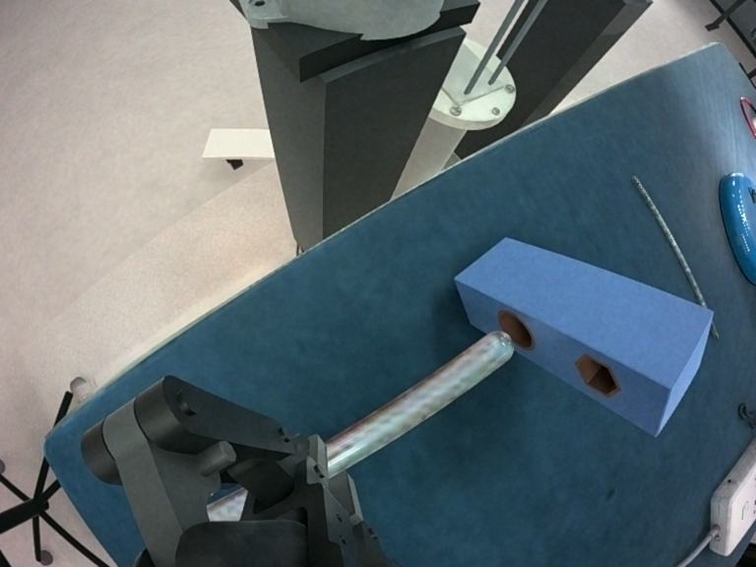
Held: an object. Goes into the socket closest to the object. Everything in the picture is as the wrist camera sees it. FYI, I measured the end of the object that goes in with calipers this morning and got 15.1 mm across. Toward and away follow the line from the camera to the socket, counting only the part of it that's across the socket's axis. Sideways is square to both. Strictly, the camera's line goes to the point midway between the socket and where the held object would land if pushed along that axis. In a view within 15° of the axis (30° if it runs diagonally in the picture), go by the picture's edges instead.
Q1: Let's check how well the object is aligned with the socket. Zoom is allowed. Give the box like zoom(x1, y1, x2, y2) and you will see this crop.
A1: zoom(410, 300, 560, 450)
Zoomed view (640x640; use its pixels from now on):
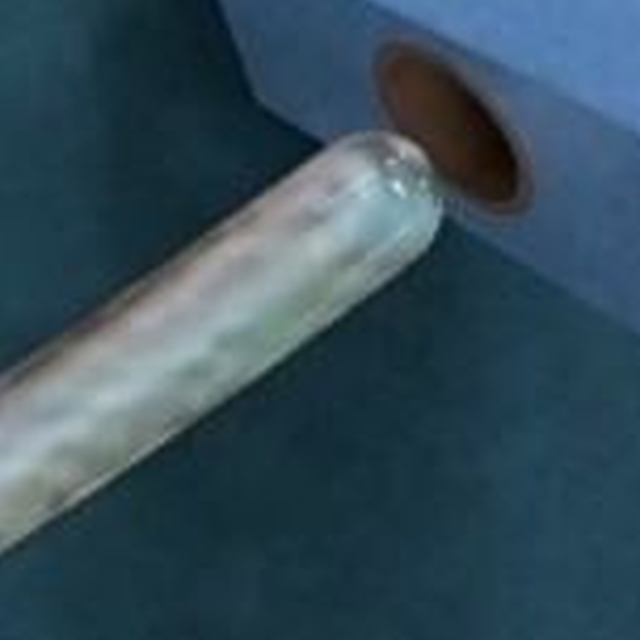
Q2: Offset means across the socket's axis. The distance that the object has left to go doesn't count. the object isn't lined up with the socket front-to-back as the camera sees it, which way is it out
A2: forward, toward the camera
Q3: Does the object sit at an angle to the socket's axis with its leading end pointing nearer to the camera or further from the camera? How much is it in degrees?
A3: nearer, 4.7°
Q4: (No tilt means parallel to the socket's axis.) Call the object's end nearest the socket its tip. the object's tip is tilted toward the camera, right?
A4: yes
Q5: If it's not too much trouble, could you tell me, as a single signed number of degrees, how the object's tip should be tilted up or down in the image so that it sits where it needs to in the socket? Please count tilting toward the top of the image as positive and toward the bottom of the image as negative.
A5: +5.1°
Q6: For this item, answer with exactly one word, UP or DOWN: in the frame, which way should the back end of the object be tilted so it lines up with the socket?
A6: DOWN
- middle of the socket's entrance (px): (450, 130)
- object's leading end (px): (424, 162)
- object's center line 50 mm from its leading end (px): (43, 435)
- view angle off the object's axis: 70.9°
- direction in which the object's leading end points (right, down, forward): [0.84, -0.53, 0.12]
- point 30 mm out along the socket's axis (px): (256, 304)
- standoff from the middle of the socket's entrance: 6 mm
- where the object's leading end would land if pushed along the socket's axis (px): (463, 126)
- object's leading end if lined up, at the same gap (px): (412, 165)
